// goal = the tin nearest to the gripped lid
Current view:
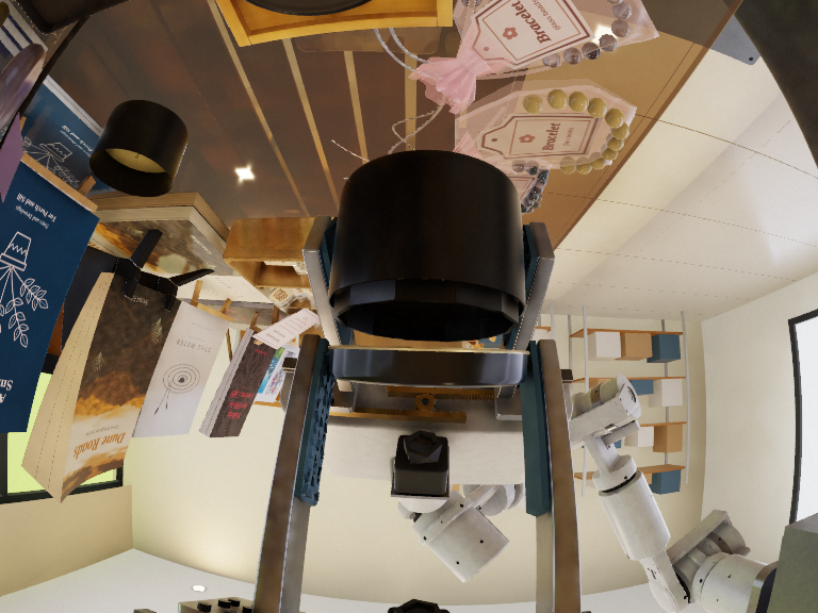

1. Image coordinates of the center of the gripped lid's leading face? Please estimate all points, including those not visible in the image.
(428, 350)

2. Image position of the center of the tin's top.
(425, 325)

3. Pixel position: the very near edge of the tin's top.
(426, 299)

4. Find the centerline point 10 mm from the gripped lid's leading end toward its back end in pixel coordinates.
(427, 379)

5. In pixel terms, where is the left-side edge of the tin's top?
(335, 321)

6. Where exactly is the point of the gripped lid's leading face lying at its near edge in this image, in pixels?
(430, 346)

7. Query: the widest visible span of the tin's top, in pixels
184 px

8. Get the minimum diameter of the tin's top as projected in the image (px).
41 px

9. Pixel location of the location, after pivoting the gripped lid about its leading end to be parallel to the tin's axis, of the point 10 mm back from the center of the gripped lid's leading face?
(427, 379)

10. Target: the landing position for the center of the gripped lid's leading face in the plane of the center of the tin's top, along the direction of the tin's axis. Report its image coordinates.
(429, 330)

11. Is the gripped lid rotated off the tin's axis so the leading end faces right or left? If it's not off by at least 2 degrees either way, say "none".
none

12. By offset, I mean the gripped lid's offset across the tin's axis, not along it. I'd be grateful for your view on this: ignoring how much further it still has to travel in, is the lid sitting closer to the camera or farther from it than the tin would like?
farther

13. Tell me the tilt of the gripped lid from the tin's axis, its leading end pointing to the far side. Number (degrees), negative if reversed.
-8

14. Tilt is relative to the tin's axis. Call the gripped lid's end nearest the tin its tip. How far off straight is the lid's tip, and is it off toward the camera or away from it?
8°, toward the camera
